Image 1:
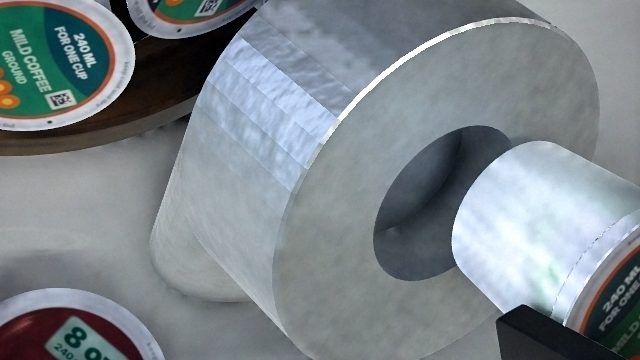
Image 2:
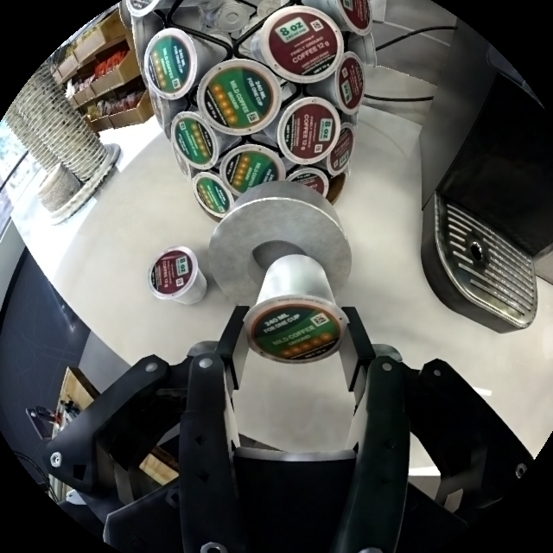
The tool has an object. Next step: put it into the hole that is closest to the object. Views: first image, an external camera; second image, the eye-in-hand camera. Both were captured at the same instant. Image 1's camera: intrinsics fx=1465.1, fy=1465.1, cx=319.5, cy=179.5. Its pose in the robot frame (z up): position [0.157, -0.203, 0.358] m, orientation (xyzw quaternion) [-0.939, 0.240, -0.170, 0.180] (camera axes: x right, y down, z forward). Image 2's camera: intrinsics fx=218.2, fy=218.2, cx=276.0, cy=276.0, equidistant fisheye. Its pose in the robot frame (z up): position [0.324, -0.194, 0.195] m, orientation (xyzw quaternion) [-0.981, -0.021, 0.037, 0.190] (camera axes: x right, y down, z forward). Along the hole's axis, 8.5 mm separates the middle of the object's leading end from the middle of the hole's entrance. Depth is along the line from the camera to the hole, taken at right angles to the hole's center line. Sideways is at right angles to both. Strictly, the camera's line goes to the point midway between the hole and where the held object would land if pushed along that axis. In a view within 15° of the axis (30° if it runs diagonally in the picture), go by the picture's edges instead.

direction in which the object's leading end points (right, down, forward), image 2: [0.07, -0.59, 0.81]
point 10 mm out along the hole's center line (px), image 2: [277, 278]
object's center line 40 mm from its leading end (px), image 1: [633, 299]
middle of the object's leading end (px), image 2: [295, 278]
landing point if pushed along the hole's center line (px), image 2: [295, 270]
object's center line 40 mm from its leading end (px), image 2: [295, 329]
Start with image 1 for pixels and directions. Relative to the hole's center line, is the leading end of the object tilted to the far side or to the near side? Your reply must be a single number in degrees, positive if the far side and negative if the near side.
1
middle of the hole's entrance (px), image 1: [446, 205]
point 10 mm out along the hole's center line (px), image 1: [474, 228]
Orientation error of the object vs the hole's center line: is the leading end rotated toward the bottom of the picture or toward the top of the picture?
down
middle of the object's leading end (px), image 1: [508, 207]
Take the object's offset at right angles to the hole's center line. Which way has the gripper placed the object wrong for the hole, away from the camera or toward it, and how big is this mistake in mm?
Away from the camera, 7 mm.
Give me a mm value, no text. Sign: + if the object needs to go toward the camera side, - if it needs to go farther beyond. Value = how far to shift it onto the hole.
7
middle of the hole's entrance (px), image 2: [278, 268]
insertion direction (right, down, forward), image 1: [-0.56, -0.51, 0.66]
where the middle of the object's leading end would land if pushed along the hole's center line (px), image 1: [484, 188]
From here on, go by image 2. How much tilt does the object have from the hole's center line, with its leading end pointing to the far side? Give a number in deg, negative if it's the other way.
2
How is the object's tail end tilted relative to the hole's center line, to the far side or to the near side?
near side
